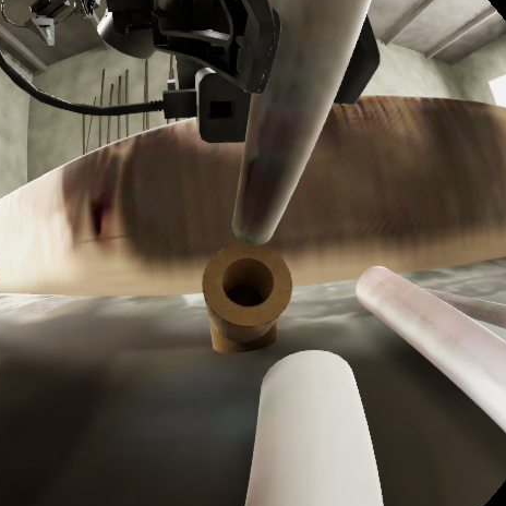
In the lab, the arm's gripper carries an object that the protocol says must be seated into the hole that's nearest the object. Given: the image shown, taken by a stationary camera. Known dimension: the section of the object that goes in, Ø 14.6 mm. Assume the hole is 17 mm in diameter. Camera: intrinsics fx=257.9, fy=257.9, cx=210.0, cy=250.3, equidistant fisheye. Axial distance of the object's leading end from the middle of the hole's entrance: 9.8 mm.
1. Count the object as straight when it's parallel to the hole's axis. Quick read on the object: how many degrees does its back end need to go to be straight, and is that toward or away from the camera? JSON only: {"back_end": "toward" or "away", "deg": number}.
{"back_end": "toward", "deg": 5}

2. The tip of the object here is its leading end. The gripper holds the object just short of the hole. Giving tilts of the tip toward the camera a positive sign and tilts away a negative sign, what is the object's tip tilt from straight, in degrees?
+5°

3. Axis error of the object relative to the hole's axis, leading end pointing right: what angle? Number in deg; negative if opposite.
-6

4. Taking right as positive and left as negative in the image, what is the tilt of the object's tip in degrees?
-6°

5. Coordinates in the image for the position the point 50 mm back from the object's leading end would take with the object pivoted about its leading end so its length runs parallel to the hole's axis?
[270, 75]

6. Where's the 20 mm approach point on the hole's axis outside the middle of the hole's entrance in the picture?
[254, 252]

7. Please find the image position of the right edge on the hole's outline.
[273, 286]

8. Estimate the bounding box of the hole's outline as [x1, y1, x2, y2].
[222, 258, 273, 306]

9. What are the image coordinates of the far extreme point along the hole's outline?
[252, 258]

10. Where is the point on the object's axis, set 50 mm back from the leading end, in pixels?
[297, 74]

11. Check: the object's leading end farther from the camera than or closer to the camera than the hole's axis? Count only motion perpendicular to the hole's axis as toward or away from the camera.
farther

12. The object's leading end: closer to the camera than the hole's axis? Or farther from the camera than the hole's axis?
farther

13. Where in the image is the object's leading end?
[252, 229]

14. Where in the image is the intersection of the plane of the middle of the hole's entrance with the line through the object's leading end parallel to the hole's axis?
[249, 244]

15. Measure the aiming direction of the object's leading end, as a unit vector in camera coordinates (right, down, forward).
[-0.07, 0.53, 0.84]

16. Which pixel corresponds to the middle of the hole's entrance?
[248, 281]

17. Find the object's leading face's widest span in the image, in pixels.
41 px

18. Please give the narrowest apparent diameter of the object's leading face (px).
32 px

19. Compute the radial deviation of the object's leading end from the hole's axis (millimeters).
14 mm
